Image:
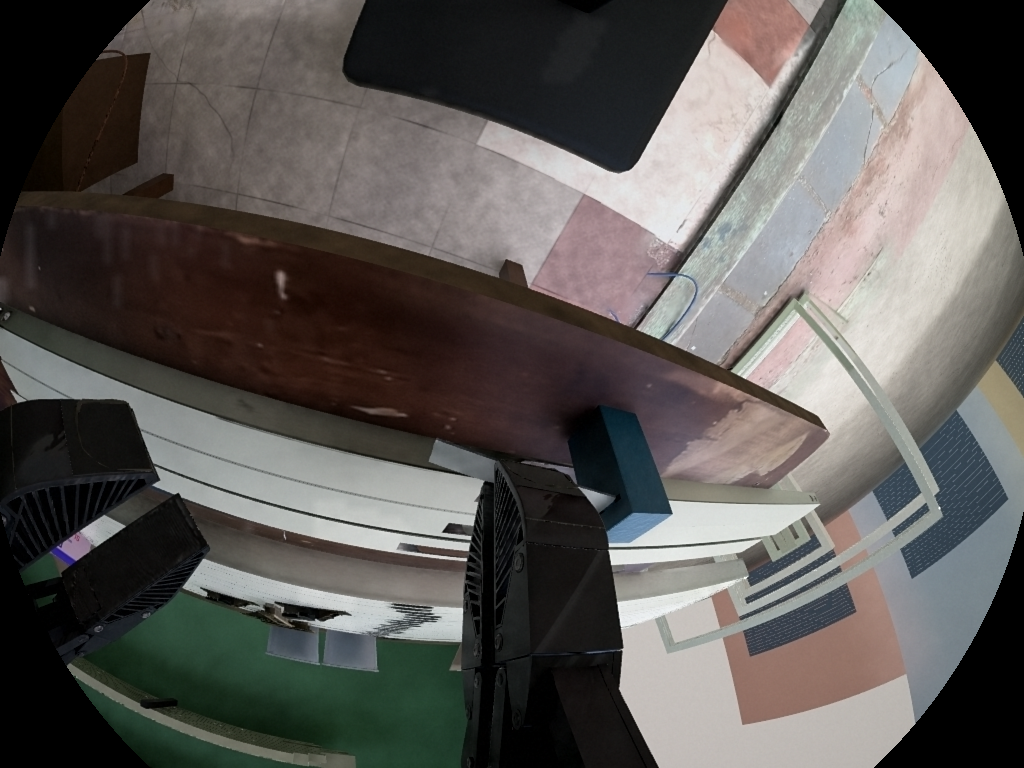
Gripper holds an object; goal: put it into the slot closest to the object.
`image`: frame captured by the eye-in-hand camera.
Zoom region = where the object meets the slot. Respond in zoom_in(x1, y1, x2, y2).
zoom_in(540, 450, 640, 550)
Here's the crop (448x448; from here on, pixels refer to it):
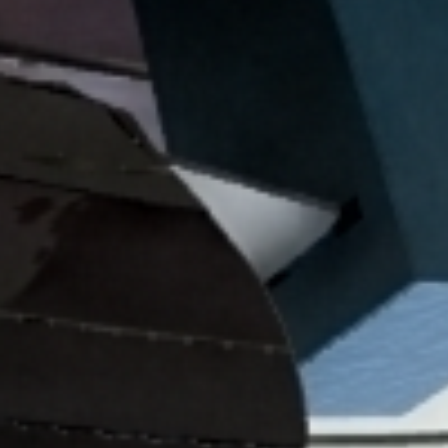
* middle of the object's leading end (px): x=302, y=248
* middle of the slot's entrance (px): x=311, y=244
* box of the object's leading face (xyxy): [262, 206, 344, 288]
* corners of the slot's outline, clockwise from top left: x=262, y=269, x=356, y=194, x=362, y=217, x=267, y=291
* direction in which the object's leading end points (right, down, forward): [0.92, 0.35, 0.16]
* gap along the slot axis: 2.4 mm
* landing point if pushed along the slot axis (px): x=321, y=250
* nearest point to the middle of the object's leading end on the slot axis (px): x=291, y=243
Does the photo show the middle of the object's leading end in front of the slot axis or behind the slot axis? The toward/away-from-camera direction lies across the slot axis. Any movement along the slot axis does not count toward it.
in front
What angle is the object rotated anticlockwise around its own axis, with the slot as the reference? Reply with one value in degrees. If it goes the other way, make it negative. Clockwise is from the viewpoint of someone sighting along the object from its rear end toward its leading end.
1
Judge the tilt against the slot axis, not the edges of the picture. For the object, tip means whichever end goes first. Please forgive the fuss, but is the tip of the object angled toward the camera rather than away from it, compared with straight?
Yes
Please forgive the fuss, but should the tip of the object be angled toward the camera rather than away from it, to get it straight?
No
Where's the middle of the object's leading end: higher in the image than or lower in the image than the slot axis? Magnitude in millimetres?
lower, 0.4 mm
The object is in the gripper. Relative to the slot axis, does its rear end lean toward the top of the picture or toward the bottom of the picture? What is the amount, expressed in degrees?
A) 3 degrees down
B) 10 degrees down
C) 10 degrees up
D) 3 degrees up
C
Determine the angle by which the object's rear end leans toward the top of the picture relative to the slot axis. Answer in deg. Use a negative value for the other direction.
10
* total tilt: 13 degrees
